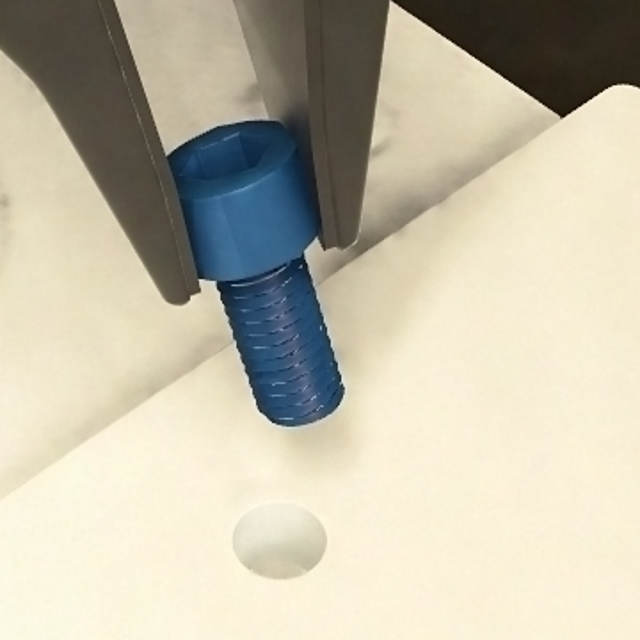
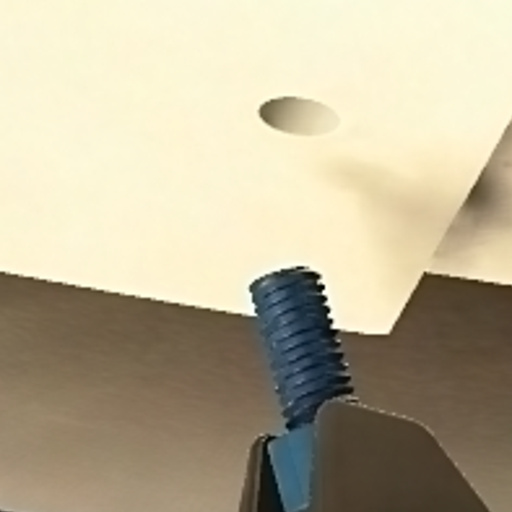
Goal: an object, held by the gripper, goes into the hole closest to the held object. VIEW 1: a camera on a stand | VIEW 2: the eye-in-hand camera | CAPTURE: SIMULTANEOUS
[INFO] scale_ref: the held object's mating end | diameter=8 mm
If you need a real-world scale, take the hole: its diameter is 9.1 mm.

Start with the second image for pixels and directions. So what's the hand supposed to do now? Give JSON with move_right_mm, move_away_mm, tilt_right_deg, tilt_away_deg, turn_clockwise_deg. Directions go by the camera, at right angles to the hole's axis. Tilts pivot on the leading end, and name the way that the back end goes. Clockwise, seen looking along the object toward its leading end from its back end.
{"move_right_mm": -1.0, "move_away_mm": -3.4, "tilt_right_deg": -23, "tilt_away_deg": 1, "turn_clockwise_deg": 0}
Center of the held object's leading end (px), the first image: (301, 400)
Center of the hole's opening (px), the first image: (279, 538)
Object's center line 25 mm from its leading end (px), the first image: (224, 159)
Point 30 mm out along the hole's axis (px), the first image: (284, 340)
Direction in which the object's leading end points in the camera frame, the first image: [0.31, 0.74, 0.60]
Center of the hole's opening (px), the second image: (299, 118)
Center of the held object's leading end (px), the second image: (284, 279)
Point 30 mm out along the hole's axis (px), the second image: (259, 376)
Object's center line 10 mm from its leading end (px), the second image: (308, 366)
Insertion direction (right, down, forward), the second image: [0.13, -0.88, 0.45]
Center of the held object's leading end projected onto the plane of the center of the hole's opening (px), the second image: (306, 133)
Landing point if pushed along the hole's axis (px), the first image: (297, 513)
